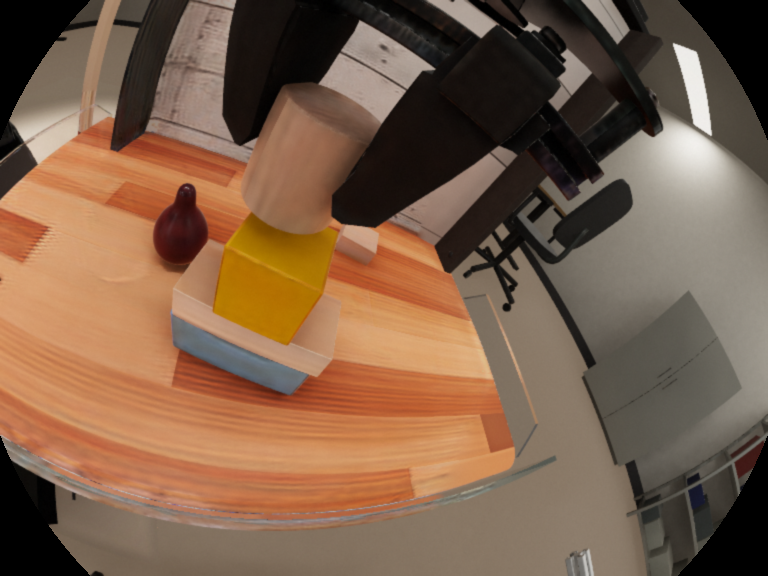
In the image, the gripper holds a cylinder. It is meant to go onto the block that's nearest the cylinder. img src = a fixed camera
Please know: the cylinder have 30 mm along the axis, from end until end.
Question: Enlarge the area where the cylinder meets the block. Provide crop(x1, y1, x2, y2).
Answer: crop(140, 30, 490, 380)
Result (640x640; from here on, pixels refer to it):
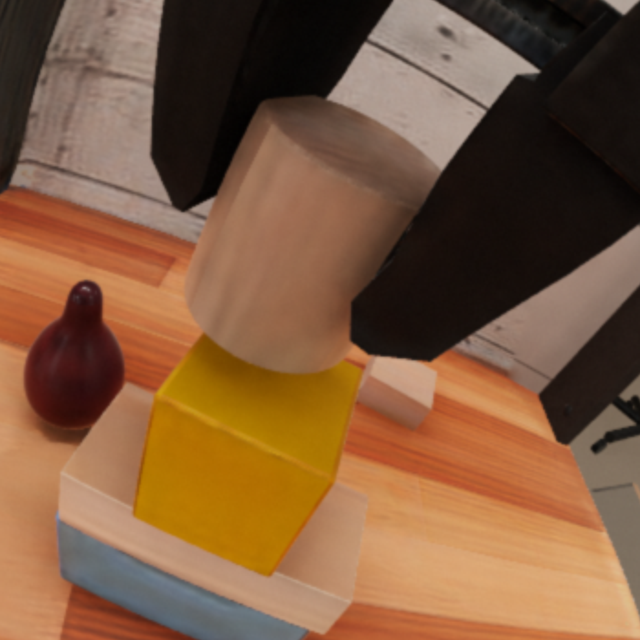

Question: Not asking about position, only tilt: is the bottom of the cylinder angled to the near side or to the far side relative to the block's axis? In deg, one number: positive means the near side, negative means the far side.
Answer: -6

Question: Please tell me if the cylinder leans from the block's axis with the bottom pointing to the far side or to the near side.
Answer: Far side

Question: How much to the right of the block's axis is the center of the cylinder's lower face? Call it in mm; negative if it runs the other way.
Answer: -5.4

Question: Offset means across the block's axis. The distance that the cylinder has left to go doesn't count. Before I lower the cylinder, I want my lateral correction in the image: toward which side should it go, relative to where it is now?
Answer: The right.

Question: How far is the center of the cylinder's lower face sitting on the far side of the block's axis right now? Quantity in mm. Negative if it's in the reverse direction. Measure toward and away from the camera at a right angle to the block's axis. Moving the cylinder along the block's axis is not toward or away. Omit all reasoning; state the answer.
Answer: 7.6

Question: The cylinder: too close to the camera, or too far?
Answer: Too far
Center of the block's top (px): [274, 378]
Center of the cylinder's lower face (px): [271, 305]
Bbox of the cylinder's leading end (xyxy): [182, 248, 352, 376]
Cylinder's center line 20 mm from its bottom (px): [328, 203]
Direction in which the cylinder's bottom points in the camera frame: [-0.57, 0.52, 0.63]
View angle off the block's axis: 53 deg
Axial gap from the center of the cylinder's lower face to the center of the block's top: 7.0 mm
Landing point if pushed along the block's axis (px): [255, 339]
